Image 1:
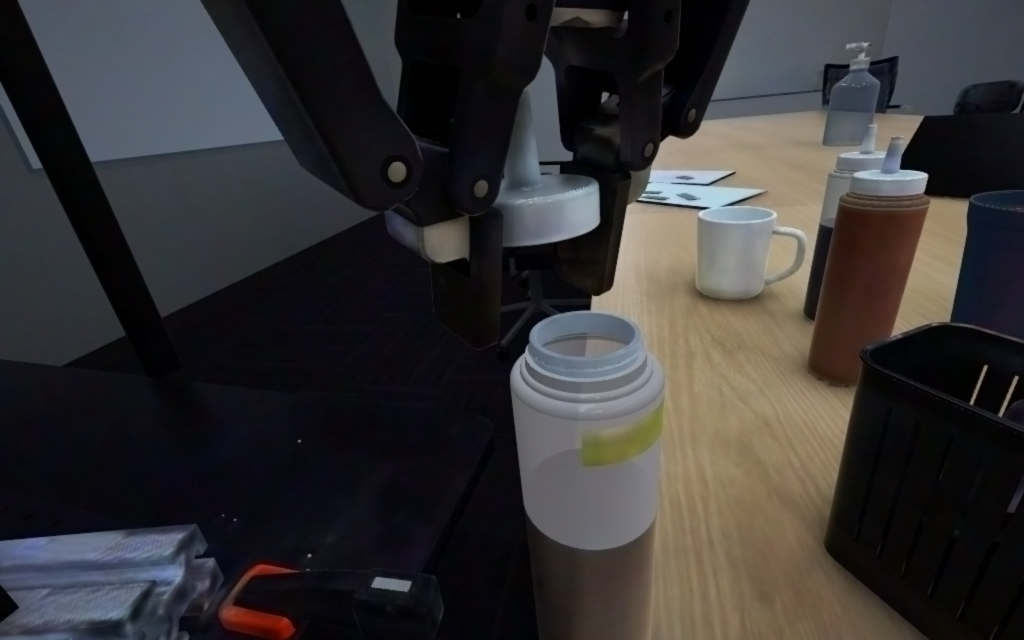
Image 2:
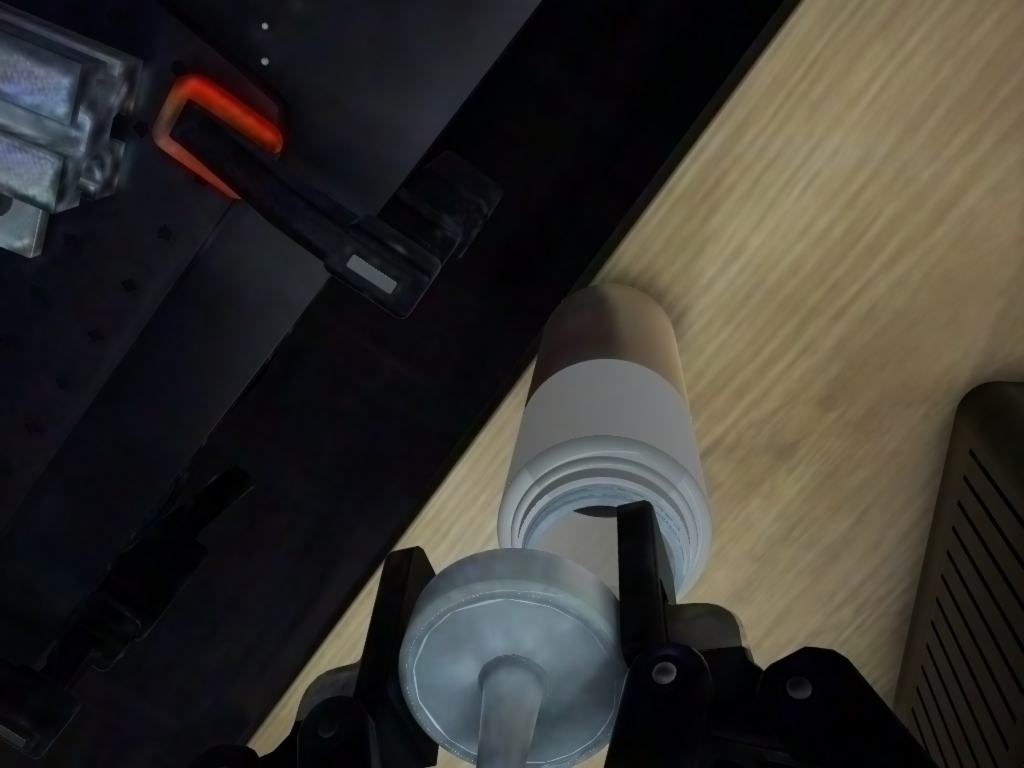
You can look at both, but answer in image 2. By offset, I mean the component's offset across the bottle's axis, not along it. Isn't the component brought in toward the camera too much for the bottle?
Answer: Yes
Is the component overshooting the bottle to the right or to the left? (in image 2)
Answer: left
